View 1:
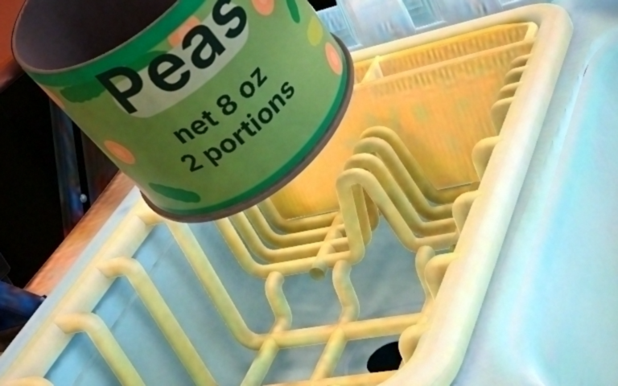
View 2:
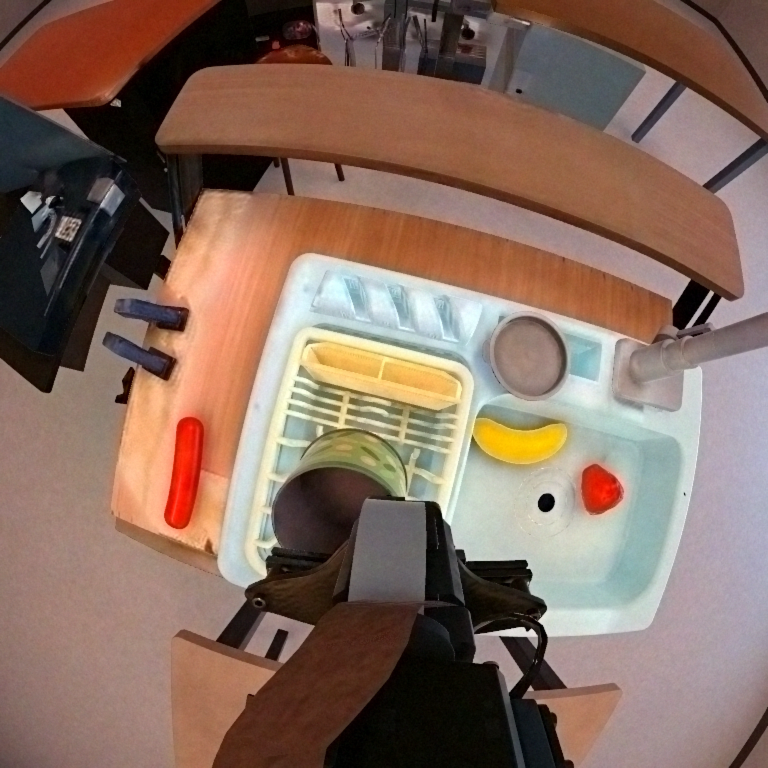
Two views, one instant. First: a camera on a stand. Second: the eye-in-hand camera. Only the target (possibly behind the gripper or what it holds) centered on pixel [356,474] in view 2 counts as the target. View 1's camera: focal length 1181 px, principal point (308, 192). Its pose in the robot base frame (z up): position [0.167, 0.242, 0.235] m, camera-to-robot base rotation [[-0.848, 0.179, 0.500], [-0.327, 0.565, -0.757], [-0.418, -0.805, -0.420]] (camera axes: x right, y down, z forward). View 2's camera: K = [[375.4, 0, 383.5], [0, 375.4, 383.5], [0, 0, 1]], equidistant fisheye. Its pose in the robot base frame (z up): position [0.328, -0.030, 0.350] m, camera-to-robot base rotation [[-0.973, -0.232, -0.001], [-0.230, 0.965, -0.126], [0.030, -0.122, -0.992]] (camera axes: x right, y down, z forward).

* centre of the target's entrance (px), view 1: (292, 197)
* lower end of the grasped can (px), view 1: (244, 122)
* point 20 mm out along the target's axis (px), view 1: (260, 136)
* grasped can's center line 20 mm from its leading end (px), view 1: (202, 71)
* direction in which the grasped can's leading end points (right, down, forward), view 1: [0.50, 0.61, 0.61]
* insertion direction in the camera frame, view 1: [0.42, 0.81, 0.42]
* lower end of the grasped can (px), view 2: (351, 480)
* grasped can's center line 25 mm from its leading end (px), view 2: (345, 499)
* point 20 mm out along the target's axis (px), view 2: (355, 478)
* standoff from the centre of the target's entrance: 25.6 mm
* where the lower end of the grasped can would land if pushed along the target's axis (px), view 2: (353, 475)
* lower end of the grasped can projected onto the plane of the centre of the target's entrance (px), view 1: (286, 201)
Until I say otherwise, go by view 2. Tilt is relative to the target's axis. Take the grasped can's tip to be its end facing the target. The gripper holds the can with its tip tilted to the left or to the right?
The tip is tilted to the right.
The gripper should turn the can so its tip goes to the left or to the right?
So the tip goes to the left.
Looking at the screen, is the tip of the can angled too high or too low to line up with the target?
Too high
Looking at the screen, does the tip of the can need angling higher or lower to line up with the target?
Lower
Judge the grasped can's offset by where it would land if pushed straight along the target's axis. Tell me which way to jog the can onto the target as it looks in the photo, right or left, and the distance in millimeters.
Right, 1.8 millimeters
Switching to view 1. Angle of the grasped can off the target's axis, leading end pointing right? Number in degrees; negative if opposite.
+10
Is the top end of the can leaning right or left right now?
Left
